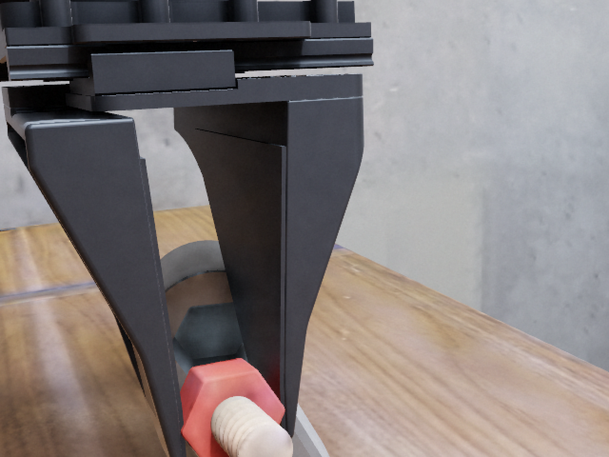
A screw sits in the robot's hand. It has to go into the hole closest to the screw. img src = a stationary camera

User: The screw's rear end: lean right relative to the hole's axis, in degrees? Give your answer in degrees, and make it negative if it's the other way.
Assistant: 13
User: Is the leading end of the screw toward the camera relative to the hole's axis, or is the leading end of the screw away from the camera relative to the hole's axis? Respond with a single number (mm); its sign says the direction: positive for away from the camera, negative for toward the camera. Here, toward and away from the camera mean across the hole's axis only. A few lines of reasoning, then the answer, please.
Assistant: Leading end at [219, 405], hole at [217, 344]
Gap along the axis ≈ 31.6 mm
Pushed straight in, it lands at [208, 355]
Its miss has a component of 9.3 px away from the camera
Scale that way ≈ 3.3 px/mm
Offset = 9.3 / 3.3 = 2.8 mm
Answer: 2.8
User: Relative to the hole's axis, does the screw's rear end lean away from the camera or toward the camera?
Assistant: Toward
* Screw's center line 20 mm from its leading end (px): [246, 432]
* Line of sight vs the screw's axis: 25 degrees
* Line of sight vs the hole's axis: 22 degrees
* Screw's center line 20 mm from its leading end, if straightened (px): [227, 446]
